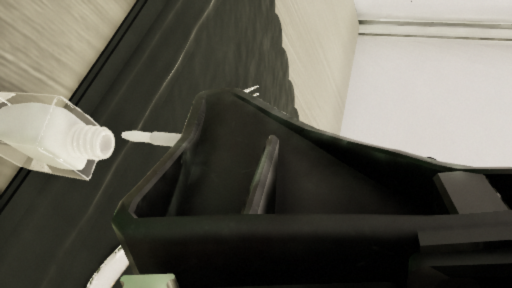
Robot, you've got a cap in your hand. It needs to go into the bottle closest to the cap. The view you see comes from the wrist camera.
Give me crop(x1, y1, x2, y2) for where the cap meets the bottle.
crop(70, 80, 190, 200)
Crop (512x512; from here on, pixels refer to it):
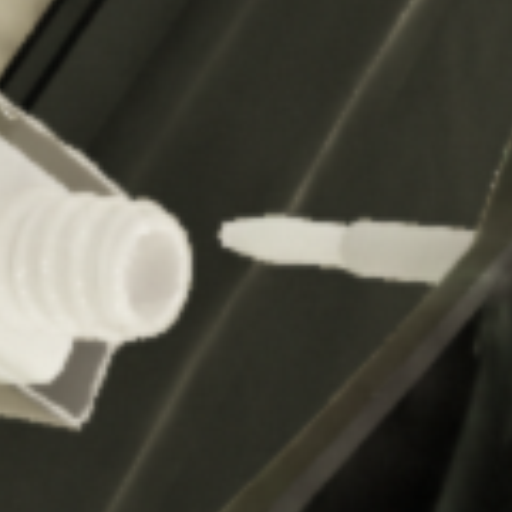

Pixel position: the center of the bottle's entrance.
(155,274)

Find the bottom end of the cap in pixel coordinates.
(228,234)

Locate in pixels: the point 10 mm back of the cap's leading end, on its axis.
(335,245)

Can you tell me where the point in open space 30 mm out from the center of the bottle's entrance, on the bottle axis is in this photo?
(483,316)

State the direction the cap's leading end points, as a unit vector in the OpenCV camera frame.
[-0.93, -0.09, 0.35]

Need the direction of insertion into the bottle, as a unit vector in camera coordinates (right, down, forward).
[-0.93, -0.11, 0.35]

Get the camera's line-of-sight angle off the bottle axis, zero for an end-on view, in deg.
54

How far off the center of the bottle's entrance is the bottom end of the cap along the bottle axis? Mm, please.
5.2 mm

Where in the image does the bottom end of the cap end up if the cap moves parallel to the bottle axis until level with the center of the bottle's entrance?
(175,228)

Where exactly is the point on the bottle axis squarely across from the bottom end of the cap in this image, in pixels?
(209,281)

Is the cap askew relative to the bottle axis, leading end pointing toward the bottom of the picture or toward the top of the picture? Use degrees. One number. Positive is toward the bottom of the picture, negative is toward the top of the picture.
1

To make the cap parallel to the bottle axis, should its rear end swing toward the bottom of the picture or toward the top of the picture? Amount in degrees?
1 degree down

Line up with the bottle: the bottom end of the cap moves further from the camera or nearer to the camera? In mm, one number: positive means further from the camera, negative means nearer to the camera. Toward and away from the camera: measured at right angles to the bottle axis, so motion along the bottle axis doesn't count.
-1.9

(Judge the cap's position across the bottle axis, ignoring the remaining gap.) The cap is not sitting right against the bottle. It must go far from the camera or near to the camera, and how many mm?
Near to the camera, by 1.9 mm.

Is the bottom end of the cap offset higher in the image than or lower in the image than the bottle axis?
Higher

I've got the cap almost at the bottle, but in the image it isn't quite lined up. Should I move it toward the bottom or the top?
bottom
